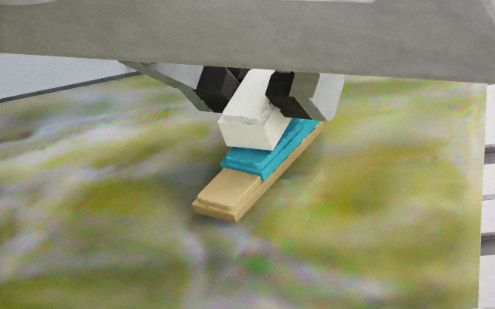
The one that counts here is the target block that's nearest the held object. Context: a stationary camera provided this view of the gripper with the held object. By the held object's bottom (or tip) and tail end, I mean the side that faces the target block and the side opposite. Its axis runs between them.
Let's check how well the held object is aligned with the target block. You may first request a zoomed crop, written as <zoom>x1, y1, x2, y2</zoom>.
<zoom>120, 20, 310, 210</zoom>
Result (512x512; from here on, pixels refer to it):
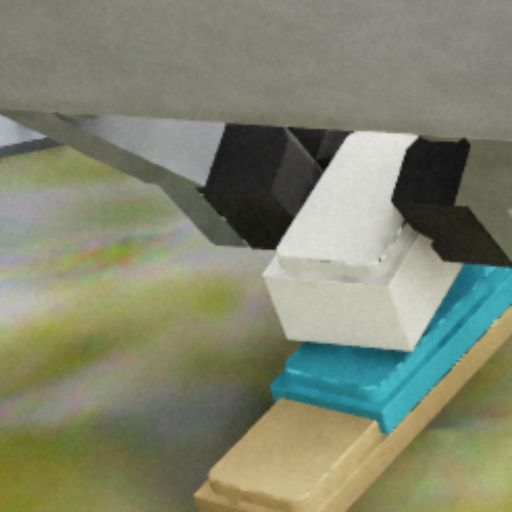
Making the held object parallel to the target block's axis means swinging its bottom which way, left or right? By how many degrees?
Left, 3°
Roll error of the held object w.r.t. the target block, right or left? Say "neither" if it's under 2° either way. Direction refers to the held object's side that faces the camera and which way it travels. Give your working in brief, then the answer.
Across its bottom, its midline runs from (331, 268) to (455, 279)
Matched to the target block, that would run from (336, 261) to (450, 286)
So it's rolled about 9° right
Final answer: Right
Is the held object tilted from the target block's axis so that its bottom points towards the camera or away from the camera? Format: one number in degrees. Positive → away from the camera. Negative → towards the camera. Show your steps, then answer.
If it were straight, the held object would be seen about 57° from end-on
It's seen about 52° from end-on
Its tail end leans 57 - 52 = 5° towards the camera, so its bottom points away from the camera
Final answer: 5
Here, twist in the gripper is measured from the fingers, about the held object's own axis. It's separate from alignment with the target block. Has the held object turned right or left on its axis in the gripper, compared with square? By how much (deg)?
0°
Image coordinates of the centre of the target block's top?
(401, 301)
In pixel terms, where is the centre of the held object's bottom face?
(392, 274)
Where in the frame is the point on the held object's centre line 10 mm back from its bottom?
(368, 205)
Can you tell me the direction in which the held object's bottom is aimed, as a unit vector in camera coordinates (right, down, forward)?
[0.28, 0.73, 0.62]
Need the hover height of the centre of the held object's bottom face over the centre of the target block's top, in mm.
3.8 mm
